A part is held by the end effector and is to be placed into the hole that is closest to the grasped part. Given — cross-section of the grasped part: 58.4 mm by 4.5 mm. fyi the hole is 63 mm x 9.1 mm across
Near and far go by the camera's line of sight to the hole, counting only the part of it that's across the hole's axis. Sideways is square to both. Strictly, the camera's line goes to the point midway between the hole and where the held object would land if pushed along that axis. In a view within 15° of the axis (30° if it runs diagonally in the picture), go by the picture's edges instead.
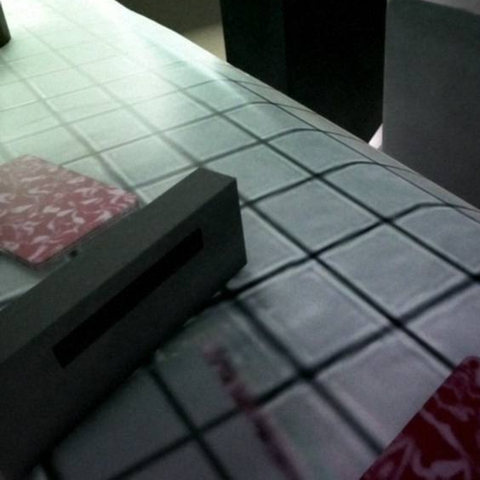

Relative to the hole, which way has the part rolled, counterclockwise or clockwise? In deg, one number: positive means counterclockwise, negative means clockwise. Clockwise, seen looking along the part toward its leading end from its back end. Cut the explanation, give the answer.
1
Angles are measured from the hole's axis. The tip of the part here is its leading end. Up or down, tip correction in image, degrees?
Down 18°
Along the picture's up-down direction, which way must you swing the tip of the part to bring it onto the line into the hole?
Downward
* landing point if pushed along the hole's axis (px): (128,297)
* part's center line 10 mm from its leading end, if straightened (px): (446,446)
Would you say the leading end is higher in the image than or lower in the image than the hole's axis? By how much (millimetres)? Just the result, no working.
lower, 2.6 mm
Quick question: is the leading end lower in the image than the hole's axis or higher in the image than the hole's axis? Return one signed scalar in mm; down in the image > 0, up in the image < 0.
2.6
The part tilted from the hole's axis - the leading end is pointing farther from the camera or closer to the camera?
closer
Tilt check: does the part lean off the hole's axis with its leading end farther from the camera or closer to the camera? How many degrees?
closer, 10 degrees
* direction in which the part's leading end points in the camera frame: [-0.71, -0.58, 0.40]
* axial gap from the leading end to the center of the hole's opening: 89.5 mm
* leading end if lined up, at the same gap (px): (411,417)
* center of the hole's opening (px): (137,291)
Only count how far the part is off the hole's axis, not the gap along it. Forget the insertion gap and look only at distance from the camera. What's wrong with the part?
Too close to the camera.
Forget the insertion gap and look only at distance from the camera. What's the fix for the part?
Move it away from the camera.
